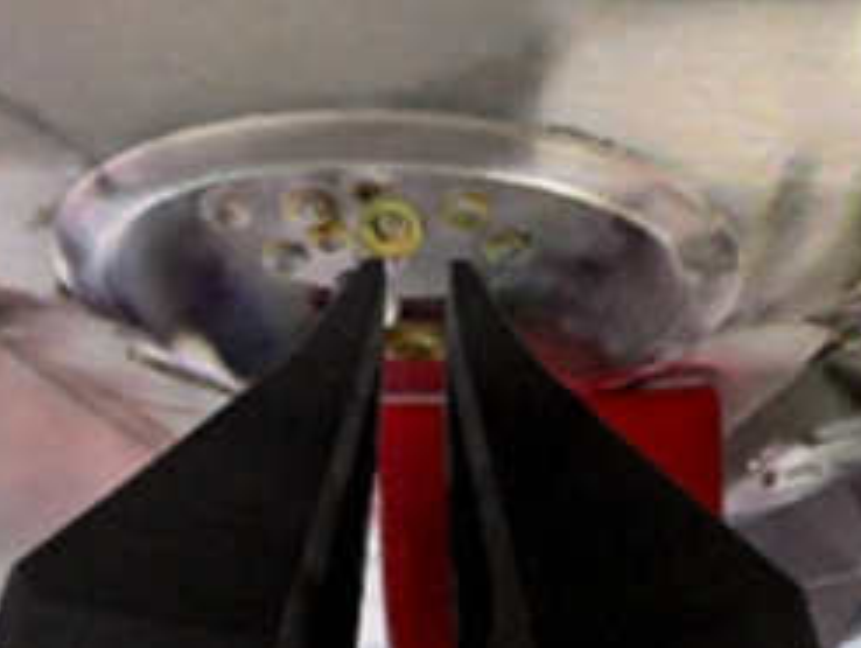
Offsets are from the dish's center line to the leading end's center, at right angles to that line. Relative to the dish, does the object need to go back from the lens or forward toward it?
Back from the lens, 5.0 mm.
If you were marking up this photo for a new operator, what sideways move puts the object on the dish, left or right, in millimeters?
Left, 3.5 mm
